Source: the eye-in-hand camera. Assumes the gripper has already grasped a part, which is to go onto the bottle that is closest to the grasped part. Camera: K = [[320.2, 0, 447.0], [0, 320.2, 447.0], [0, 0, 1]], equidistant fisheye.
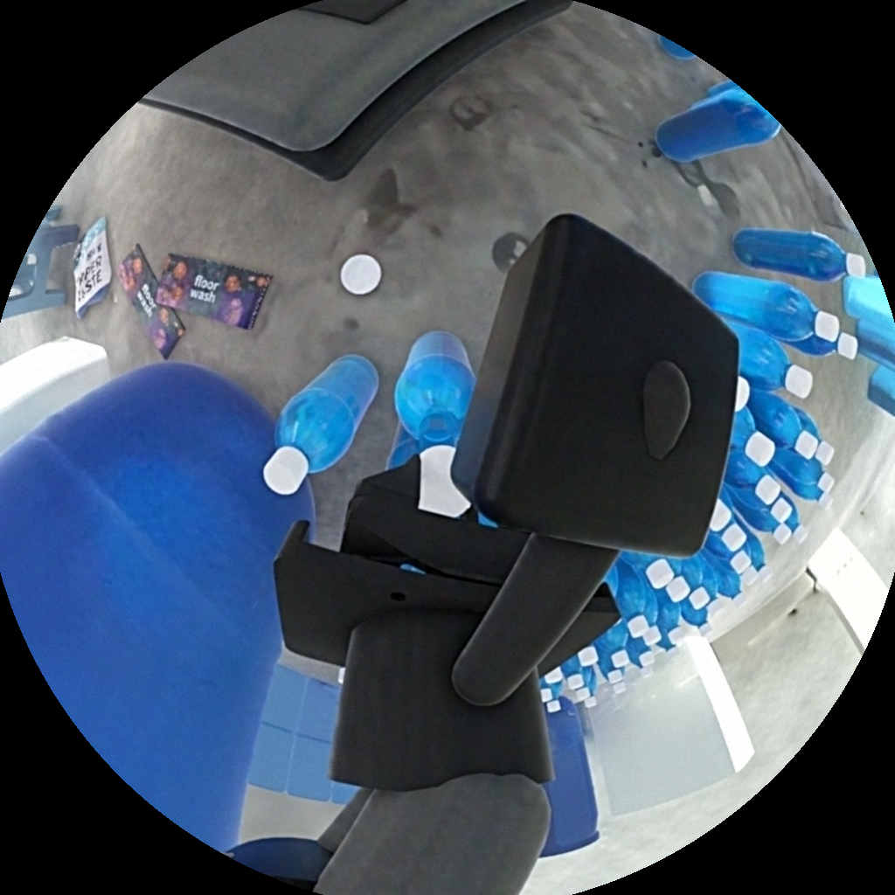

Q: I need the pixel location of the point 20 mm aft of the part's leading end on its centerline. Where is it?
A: (442, 492)

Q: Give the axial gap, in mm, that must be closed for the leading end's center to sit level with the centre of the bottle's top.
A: 41 mm

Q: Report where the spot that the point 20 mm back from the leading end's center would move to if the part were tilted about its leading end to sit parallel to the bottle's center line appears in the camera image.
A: (442, 492)

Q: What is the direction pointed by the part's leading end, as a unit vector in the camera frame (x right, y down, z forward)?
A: [-0.01, -0.50, 0.87]

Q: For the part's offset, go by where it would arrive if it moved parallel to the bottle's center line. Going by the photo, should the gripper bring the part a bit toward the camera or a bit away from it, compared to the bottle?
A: A bit away from the camera, 6 mm.

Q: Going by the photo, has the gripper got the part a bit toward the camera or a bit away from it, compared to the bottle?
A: A bit toward the camera, 6 mm.

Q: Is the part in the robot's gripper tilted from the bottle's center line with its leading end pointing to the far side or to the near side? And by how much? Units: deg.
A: Near side, 1°

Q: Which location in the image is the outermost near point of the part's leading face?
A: (442, 445)

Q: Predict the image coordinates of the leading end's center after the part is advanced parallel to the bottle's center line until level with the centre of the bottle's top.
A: (441, 435)

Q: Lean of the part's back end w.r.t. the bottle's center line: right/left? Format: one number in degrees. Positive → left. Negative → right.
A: 1

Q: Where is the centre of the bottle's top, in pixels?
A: (437, 443)

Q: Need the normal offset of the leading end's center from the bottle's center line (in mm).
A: 7 mm
